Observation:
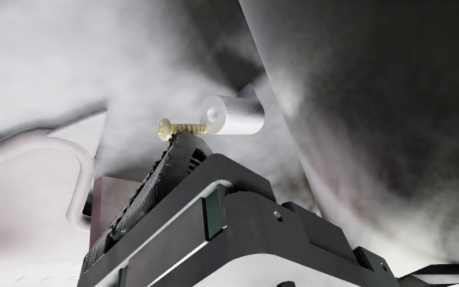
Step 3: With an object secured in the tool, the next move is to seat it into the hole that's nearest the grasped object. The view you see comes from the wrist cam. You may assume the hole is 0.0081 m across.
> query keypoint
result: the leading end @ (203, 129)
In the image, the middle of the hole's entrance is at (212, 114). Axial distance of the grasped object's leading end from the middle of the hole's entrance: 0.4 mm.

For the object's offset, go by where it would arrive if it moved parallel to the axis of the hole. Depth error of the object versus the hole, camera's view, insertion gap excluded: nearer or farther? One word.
farther
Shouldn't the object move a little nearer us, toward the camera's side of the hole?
Yes
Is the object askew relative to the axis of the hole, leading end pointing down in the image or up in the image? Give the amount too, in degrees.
Up, 1 degree
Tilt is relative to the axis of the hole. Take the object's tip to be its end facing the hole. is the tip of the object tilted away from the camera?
no
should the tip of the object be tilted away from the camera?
yes
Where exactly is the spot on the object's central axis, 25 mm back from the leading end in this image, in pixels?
(164, 129)
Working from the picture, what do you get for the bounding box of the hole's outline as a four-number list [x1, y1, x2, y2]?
[207, 107, 217, 121]
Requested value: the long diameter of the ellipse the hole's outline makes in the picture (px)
15 px
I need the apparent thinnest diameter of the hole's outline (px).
10 px
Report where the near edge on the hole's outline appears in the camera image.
(217, 114)
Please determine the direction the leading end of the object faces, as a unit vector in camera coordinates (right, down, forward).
[0.75, -0.04, 0.66]
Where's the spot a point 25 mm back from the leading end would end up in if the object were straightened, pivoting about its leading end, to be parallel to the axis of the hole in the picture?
(167, 128)
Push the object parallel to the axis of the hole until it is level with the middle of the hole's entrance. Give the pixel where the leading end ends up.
(204, 129)
